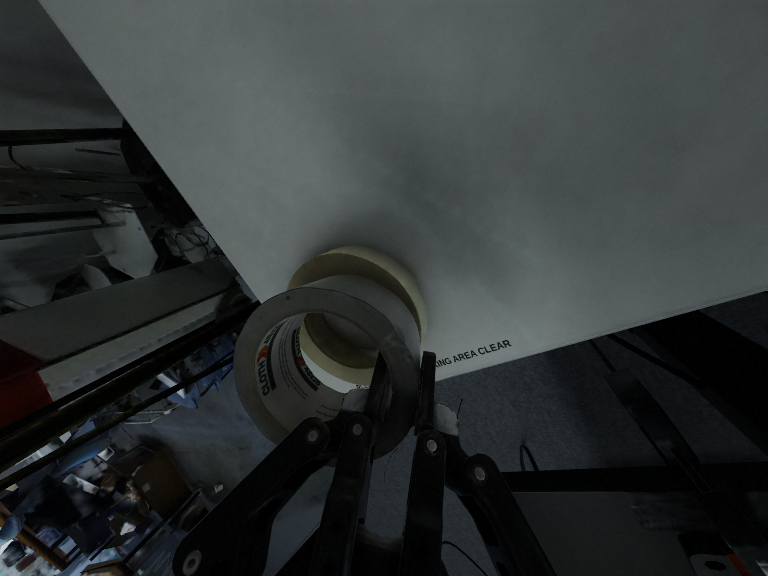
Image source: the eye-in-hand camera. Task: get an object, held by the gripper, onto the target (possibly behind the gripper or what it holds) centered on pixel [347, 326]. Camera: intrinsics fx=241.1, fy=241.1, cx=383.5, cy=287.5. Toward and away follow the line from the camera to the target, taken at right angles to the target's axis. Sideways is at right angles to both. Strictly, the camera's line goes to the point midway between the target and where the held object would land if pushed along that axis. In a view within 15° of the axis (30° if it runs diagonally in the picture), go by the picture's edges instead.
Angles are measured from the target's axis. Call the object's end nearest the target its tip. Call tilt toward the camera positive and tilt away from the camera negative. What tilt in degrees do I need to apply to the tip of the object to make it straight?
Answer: +15°

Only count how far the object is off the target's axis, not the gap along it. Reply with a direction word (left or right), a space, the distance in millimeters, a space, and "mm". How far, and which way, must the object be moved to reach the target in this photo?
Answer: left 9.7 mm
